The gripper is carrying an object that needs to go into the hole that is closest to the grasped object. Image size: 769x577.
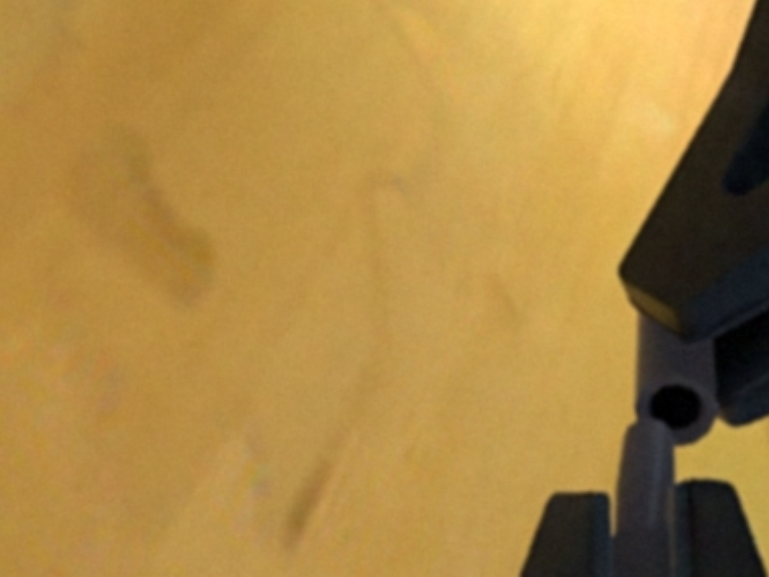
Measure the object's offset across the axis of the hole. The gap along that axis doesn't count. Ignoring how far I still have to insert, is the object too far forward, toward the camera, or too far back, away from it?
It's too far forward.

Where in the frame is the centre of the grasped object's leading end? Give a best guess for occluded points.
x=648, y=440

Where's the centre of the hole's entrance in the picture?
x=675, y=411

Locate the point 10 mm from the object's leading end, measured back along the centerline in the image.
x=643, y=534

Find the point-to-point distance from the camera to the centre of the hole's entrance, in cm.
13.3 cm

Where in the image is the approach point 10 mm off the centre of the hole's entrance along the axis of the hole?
x=675, y=488

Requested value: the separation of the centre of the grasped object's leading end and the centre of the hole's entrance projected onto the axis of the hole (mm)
14.5

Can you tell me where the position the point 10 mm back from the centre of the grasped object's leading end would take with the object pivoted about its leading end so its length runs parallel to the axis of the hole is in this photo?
x=644, y=533

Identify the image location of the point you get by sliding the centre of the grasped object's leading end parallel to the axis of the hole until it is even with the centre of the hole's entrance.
x=653, y=332
